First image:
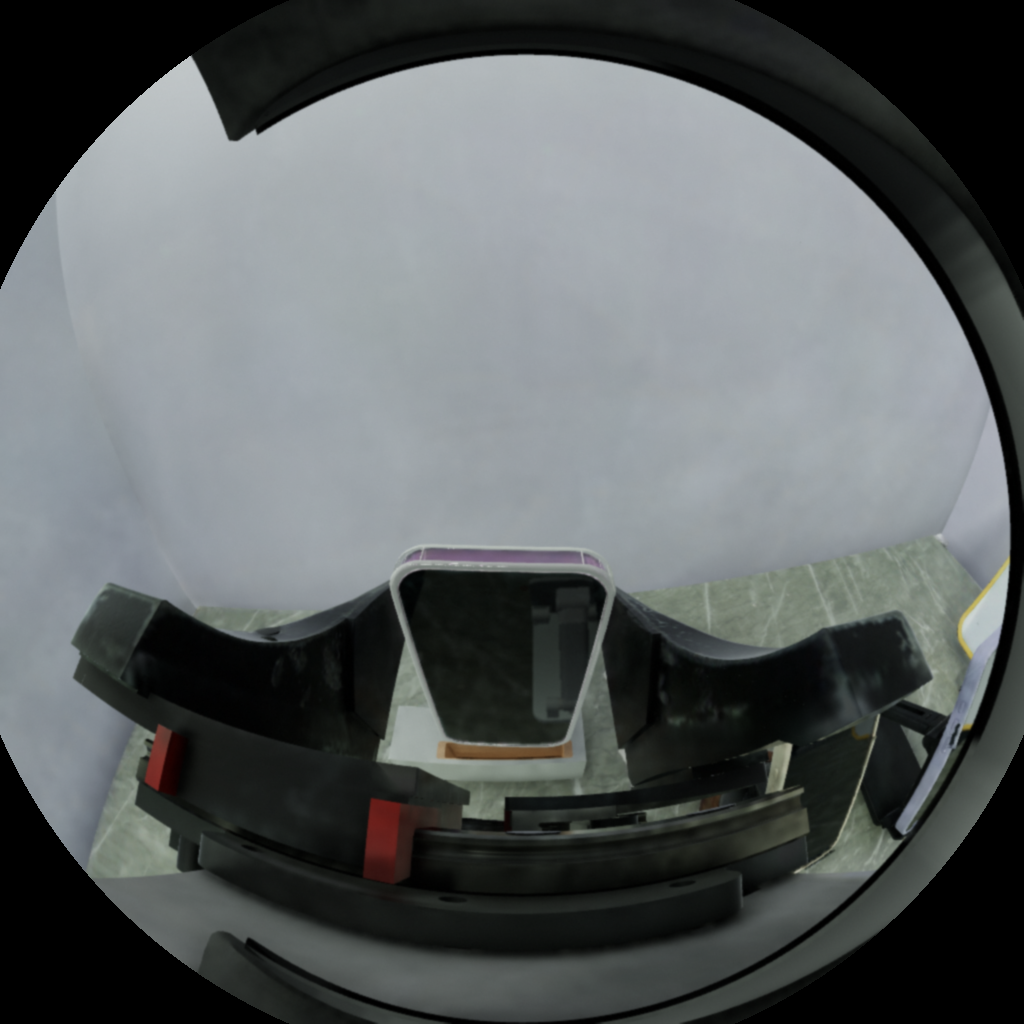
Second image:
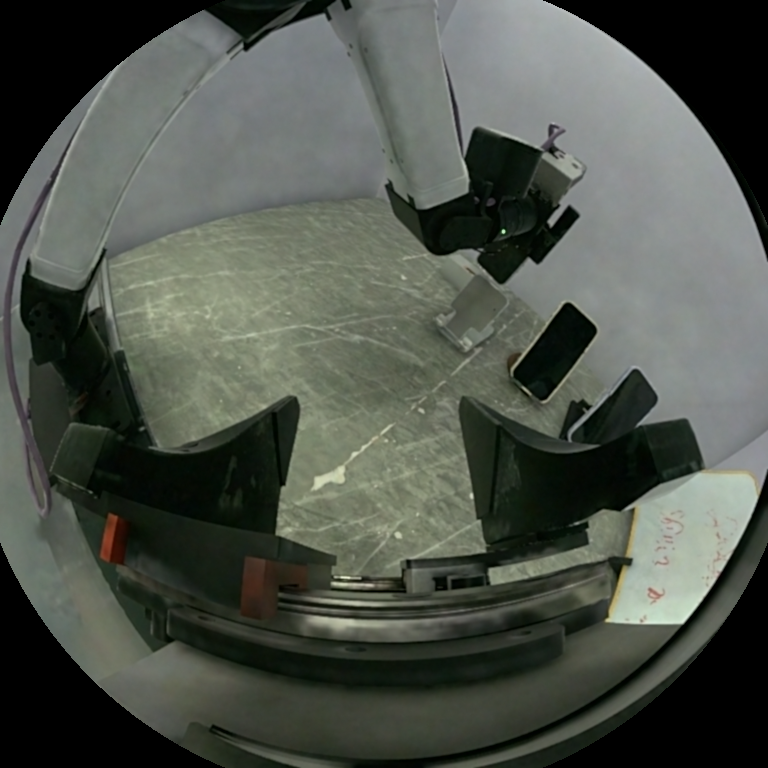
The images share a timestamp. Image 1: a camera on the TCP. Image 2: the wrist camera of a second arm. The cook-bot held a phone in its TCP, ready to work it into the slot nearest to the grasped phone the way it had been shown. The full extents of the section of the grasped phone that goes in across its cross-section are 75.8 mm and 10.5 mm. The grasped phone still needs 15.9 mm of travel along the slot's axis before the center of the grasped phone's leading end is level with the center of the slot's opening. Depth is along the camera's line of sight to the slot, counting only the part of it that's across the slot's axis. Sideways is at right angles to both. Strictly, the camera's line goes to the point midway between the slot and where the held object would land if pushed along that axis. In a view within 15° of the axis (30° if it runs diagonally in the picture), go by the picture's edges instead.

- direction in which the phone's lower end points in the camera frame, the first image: [-0.01, 0.82, 0.57]
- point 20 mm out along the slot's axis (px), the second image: [487, 272]
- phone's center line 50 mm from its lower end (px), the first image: [504, 705]
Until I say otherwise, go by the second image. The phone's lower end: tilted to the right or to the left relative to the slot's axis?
left
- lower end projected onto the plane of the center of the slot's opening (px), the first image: [508, 748]
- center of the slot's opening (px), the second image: [481, 280]
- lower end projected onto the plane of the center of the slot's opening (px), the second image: [483, 281]
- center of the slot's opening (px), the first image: [503, 751]
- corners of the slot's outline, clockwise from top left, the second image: [465, 268], [467, 267], [498, 293], [496, 294]
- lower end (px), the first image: [505, 739]
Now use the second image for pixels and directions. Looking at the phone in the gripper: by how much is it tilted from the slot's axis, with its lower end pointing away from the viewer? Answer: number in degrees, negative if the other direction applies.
1
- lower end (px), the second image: [487, 274]
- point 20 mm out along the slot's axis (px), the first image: [500, 740]
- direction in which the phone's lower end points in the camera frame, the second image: [-0.37, 0.48, 0.80]
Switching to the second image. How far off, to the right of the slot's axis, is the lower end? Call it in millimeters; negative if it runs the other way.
3
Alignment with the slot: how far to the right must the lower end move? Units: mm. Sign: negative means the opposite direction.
-3
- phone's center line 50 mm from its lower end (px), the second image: [503, 255]
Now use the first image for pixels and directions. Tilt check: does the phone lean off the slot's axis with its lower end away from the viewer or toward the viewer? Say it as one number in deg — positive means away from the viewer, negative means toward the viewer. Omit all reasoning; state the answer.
1
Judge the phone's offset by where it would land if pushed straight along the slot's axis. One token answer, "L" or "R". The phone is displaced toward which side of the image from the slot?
R
